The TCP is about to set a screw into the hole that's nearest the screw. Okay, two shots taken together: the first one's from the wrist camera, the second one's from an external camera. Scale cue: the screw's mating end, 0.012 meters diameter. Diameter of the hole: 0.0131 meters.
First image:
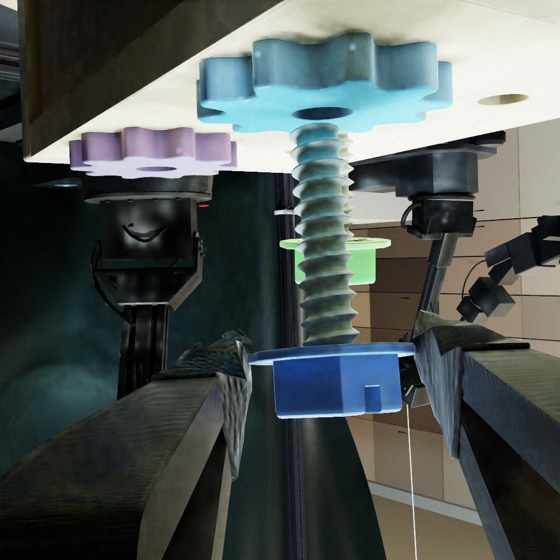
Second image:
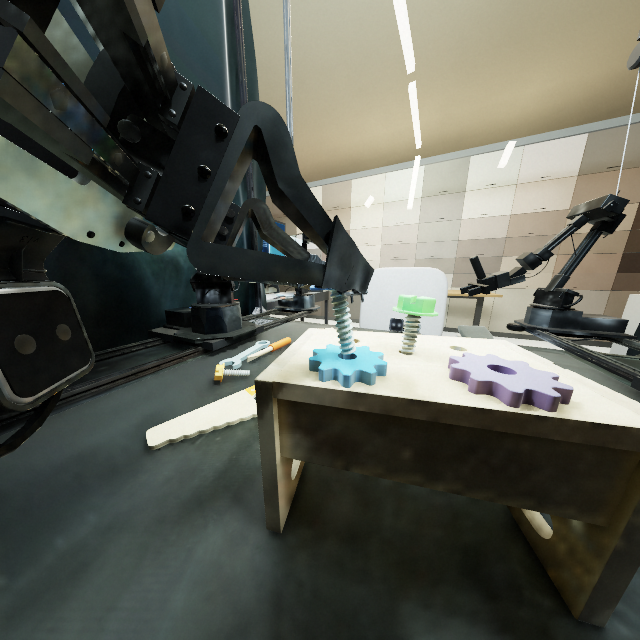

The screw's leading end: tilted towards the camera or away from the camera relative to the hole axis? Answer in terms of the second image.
Away

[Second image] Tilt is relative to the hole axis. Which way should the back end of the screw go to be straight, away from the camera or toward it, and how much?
Away from the camera, 4 degrees.

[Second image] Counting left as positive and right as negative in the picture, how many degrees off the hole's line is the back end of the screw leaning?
11°

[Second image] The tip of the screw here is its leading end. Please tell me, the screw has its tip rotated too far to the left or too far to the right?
Too far to the right.

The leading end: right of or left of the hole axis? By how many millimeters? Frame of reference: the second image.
Right, 0.7 mm

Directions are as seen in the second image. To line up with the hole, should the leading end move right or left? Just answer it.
Left

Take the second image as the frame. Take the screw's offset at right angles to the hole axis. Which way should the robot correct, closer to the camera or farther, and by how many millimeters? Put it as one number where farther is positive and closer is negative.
+1.7 mm

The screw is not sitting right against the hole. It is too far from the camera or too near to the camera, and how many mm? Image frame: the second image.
Too near to the camera, by 1.7 mm.

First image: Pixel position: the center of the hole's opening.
x=322, y=114

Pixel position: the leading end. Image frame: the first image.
x=314, y=129

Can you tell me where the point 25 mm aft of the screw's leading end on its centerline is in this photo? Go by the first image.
x=321, y=244

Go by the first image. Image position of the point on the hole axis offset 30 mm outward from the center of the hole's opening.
x=326, y=254

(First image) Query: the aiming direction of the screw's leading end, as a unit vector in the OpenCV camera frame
[-0.06, -0.99, 0.16]

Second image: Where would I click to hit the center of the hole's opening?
x=347, y=355

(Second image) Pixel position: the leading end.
x=348, y=352

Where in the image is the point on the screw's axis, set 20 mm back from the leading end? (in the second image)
x=343, y=324

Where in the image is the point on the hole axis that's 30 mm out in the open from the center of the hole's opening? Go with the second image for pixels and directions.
x=348, y=313

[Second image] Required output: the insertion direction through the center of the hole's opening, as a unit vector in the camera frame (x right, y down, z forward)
[0.00, 0.98, 0.22]

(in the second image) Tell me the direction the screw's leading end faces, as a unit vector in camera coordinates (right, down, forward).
[0.19, 0.95, 0.26]

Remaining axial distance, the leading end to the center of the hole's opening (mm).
3.3 mm

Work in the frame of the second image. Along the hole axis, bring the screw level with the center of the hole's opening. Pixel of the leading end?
x=348, y=356

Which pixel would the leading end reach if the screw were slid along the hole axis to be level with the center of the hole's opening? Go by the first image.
x=313, y=114
